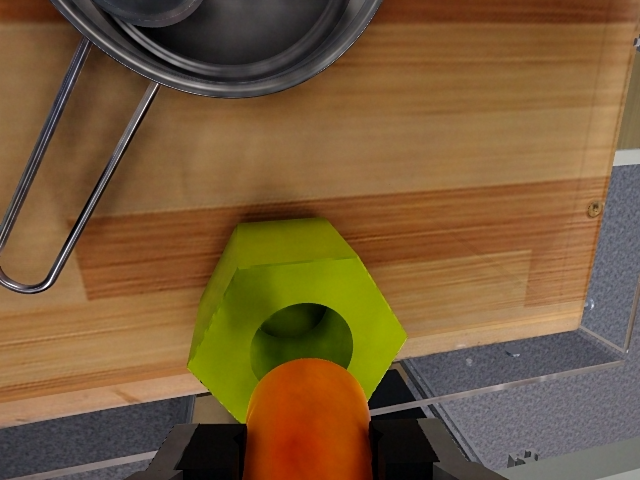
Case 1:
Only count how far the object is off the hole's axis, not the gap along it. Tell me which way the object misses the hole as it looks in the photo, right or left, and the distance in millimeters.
Left, 2.7 millimeters

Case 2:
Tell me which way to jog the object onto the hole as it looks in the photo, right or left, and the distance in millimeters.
Right, 2.7 millimeters

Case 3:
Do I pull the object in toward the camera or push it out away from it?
Pull it in toward the camera, 5.0 mm.

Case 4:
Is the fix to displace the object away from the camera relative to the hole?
No

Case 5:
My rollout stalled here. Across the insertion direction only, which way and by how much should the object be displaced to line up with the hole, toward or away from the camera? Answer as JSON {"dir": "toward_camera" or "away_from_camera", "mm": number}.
{"dir": "toward_camera", "mm": 5.0}

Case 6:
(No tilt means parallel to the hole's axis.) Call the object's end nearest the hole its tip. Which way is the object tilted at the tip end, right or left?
Right

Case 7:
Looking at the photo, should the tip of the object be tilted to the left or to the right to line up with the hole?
To the left.

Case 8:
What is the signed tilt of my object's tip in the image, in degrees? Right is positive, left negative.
7.9°

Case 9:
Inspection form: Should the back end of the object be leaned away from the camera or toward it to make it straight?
The back end should be leaned 8.5° away from the camera.

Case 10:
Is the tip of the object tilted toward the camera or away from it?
away

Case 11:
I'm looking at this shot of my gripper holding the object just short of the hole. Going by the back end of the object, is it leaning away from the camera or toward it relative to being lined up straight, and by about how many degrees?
Toward the camera, 8.5°
